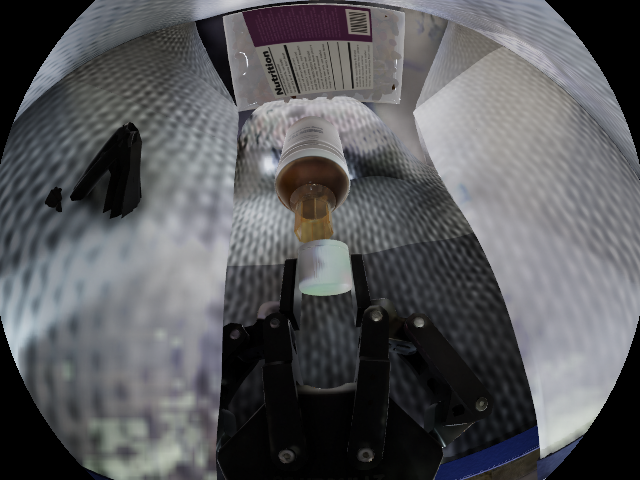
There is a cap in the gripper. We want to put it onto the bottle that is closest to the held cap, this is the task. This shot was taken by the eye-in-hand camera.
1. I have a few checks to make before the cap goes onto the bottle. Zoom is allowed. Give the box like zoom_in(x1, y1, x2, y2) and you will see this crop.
zoom_in(260, 190, 380, 310)
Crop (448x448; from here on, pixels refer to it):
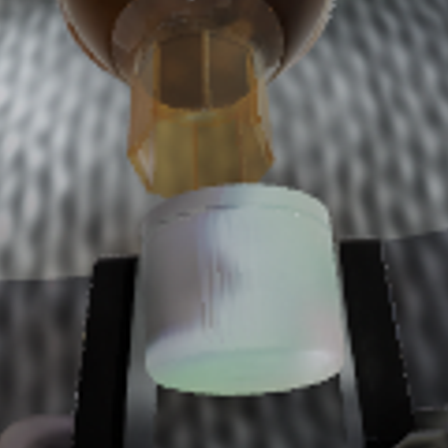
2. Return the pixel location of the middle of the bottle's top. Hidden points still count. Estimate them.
(200, 159)
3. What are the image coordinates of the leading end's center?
(235, 224)
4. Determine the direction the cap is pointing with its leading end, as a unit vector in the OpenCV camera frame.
[-0.03, -0.90, 0.43]
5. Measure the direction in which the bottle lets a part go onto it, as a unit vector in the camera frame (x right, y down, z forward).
[-0.03, -0.73, 0.68]
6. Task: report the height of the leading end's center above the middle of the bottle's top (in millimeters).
16.9
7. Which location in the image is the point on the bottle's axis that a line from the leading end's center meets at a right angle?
(201, 233)
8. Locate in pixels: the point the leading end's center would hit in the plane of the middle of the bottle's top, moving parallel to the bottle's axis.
(231, 150)
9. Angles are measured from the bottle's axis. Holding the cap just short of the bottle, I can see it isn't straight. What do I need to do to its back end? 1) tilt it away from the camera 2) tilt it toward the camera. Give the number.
2
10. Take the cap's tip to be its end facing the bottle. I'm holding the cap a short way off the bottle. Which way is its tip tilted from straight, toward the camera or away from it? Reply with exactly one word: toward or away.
toward
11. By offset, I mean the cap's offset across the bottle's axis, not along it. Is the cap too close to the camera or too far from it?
Too close
